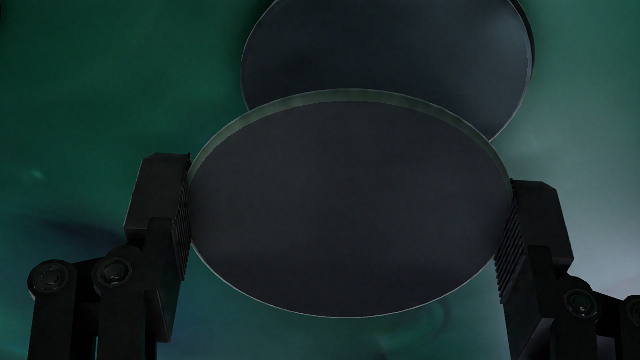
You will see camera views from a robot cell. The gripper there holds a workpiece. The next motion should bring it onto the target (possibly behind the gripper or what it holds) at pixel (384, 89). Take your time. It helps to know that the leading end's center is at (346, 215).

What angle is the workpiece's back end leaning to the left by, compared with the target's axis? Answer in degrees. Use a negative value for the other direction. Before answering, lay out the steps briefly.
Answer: Leading end at (346, 215)
10 mm back along its center line: (346, 255)
If it were straight, that would be at (347, 258)
The difference has a component of 0.4 px to the left
At about 5.37 px/mm, that's 0.4 / 5.37 = 0.1 mm
Its back end leans asin(0.1 / 10) = 1° that way, so its leading end points to the right
=> +1
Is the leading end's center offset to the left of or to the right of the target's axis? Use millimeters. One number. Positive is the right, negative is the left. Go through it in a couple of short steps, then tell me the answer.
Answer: Leading end at (346, 215), target at (384, 89)
Gap along the axis ≈ 32.0 mm
Pushed straight on, it lands at (342, 101)
Its miss has a component of 42.7 px to the left
Scale that way ≈ 4.53 px/mm
Offset = 42.7 / 4.53 = 9.4 mm
=> -9.4
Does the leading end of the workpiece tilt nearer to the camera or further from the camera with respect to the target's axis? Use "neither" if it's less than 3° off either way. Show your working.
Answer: If it were straight, the workpiece would be seen about 53° from end-on
It's seen about 48° from end-on
Its back end leans 53 - 48 = 5° nearer to the camera, so its leading end points further from the camera
=> further
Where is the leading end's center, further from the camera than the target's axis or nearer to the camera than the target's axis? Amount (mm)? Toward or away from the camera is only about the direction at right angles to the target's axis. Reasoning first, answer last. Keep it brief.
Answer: Leading end at (346, 215), target at (384, 89)
Gap along the axis ≈ 32.0 mm
Pushed straight on, it lands at (342, 101)
Its miss has a component of 9.4 px further from the camera
Scale that way ≈ 3.28 px/mm
Offset = 9.4 / 3.28 = 2.9 mm
=> further, 2.9 mm
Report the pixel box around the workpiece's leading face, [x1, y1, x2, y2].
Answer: [183, 86, 511, 310]
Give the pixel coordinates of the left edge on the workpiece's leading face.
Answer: (186, 223)
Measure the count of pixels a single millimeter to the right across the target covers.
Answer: 4.6
